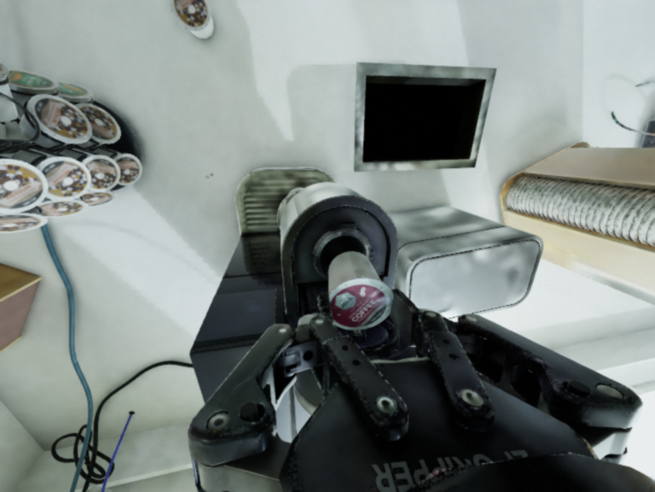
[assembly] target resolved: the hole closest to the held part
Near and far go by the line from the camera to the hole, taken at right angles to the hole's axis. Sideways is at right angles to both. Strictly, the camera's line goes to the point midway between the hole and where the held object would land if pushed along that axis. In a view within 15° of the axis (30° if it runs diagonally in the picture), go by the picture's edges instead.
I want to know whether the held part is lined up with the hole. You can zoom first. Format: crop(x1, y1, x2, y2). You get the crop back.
crop(270, 220, 410, 360)
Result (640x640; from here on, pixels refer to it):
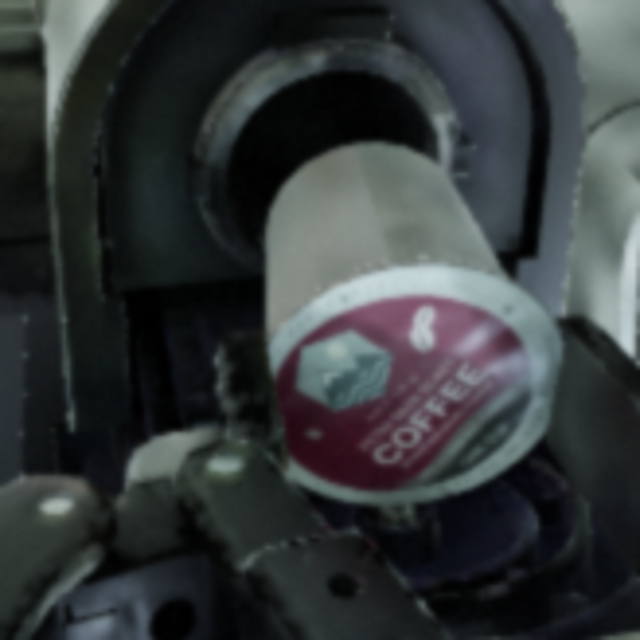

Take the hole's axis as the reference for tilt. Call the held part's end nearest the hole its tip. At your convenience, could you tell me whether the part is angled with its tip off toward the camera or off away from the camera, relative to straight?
Toward

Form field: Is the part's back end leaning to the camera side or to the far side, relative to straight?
The back end leans 3° to the far side.

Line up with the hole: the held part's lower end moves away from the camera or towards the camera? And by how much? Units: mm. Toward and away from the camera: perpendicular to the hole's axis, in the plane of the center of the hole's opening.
0 mm

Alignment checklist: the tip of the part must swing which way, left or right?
left

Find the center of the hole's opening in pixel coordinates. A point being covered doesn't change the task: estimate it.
(334, 173)

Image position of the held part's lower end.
(363, 224)

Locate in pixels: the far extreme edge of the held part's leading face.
(402, 290)

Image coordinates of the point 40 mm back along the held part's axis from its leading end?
(403, 372)

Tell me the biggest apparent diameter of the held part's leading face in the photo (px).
196 px

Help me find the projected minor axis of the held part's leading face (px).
158 px

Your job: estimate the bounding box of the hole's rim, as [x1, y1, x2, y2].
[228, 70, 438, 268]

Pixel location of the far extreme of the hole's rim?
(380, 253)

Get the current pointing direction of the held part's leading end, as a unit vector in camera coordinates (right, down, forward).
[-0.08, -0.50, 0.86]

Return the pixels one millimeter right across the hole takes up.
4.8

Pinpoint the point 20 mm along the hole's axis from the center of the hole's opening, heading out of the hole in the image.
(360, 218)

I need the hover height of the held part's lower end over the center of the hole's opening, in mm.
23 mm
